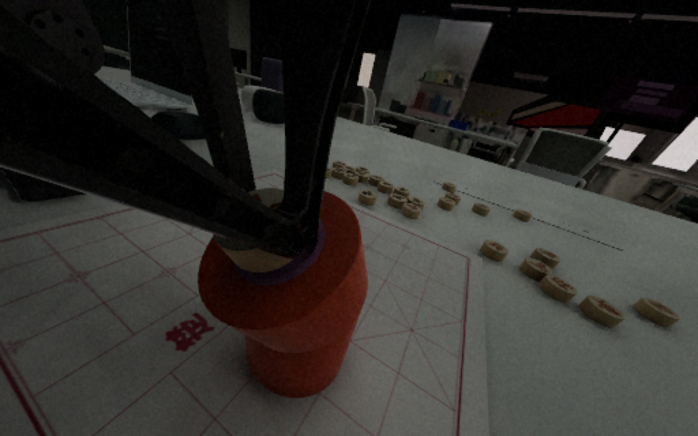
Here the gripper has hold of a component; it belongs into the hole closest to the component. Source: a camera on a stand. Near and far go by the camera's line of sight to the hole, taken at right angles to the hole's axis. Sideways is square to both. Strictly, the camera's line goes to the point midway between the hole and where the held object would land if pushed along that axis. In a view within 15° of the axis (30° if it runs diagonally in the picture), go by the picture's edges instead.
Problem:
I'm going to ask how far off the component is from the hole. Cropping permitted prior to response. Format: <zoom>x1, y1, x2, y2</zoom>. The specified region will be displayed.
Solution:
<zoom>200, 210, 350, 360</zoom>
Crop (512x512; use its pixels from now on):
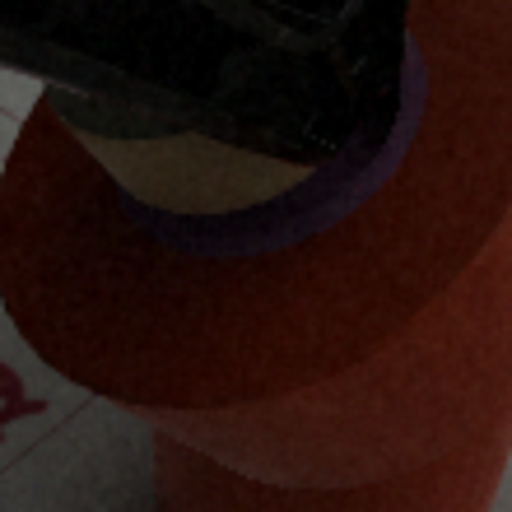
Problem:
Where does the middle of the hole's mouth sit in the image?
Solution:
(271, 107)
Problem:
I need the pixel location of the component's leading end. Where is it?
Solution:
(241, 103)
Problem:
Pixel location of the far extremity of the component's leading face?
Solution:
(195, 32)
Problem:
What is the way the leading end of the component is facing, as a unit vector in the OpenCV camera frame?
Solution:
[0.10, 0.66, 0.74]
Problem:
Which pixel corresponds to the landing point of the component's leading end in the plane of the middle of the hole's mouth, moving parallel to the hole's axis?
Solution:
(257, 126)
